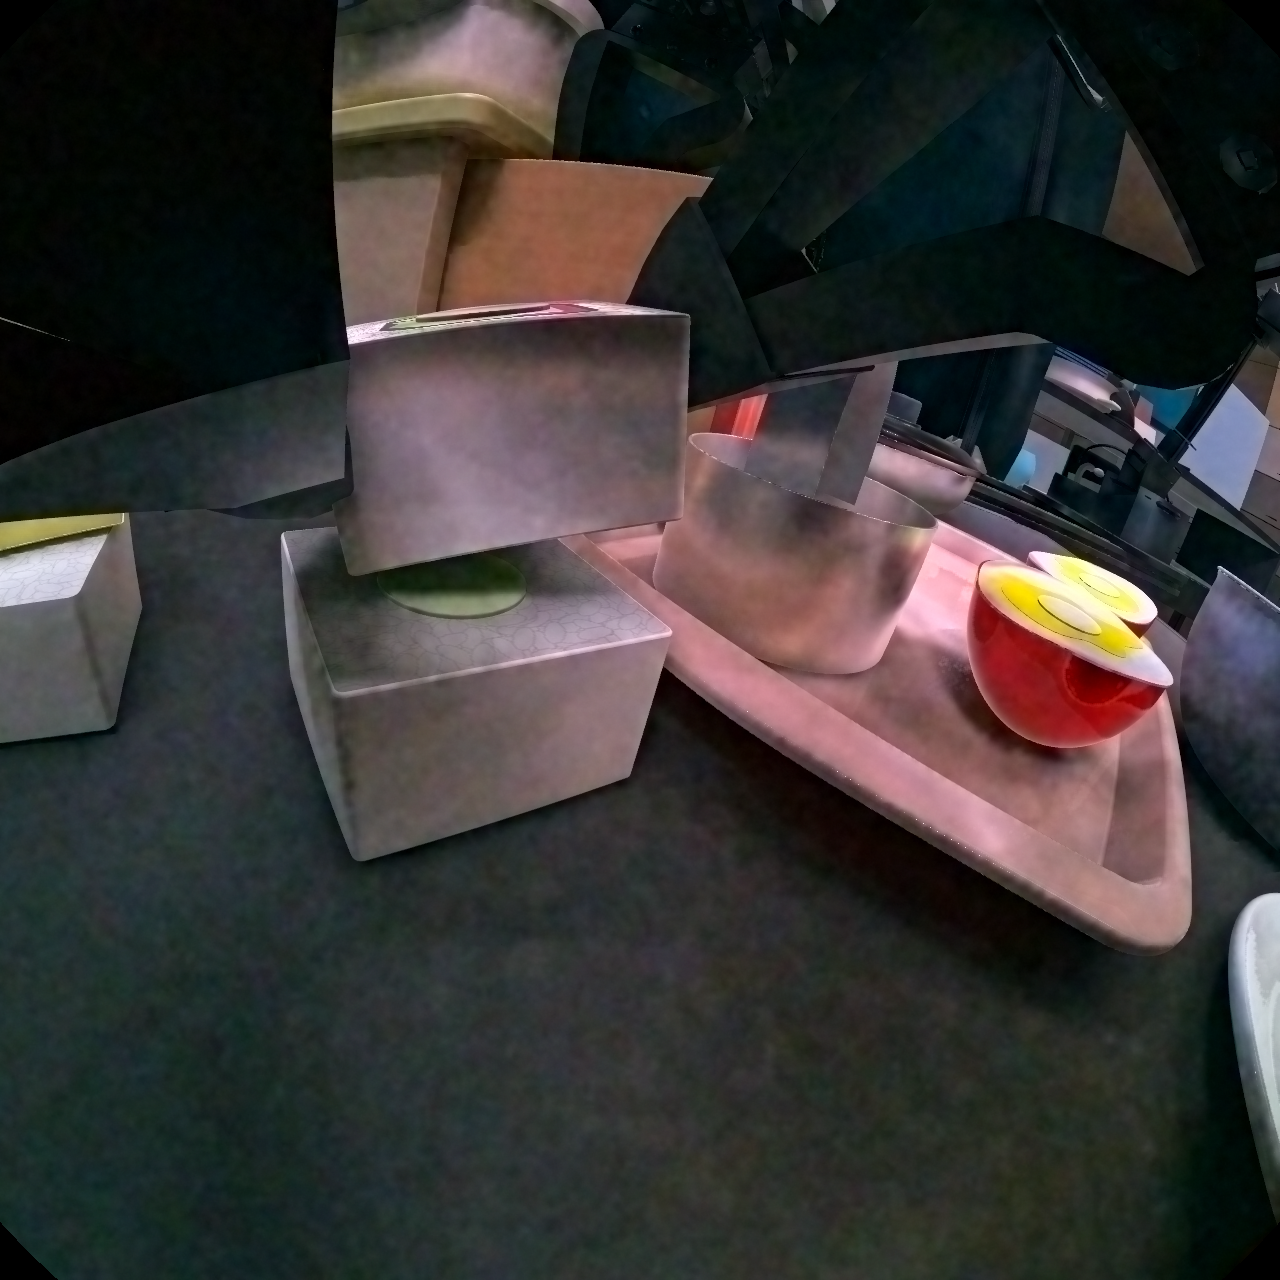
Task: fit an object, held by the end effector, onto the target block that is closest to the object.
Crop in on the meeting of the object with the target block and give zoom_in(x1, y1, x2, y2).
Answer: zoom_in(260, 20, 870, 630)
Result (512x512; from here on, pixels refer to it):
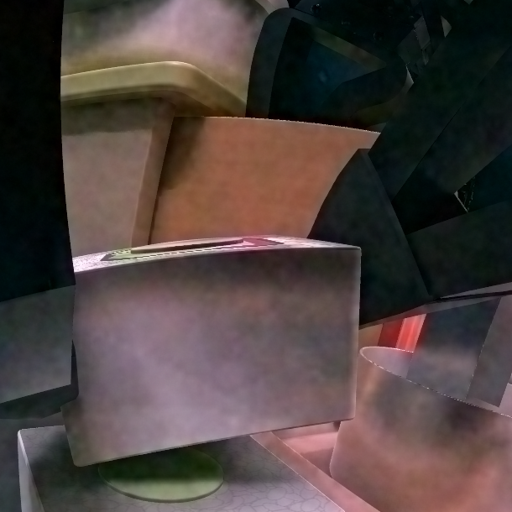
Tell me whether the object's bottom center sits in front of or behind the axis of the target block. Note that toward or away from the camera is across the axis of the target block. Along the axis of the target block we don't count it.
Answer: behind
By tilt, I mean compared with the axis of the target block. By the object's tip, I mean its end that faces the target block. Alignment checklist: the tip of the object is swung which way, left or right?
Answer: right
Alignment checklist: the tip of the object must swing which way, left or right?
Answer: left
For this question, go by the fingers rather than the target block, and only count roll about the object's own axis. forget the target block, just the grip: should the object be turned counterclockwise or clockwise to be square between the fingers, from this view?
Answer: counterclockwise
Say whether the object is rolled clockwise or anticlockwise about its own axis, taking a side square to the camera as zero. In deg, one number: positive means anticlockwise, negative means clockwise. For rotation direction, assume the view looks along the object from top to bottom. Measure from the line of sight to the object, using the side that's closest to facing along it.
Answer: +6
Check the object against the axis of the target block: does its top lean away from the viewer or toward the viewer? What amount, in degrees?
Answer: 3 degrees toward
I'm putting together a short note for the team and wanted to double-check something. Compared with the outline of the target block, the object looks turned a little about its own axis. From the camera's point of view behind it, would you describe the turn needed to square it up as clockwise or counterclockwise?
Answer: Counterclockwise
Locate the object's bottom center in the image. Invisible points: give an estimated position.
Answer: (199, 395)
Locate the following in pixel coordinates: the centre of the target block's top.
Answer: (166, 462)
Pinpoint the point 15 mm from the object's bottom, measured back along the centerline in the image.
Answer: (190, 301)
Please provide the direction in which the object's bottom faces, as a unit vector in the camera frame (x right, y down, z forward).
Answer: [-0.01, 0.82, 0.58]
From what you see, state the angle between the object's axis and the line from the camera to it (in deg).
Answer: 70
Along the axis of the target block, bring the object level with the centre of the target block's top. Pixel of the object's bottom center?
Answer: (193, 433)
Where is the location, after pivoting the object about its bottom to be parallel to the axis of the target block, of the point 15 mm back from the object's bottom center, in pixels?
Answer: (214, 301)
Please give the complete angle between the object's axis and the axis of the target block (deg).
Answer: 14
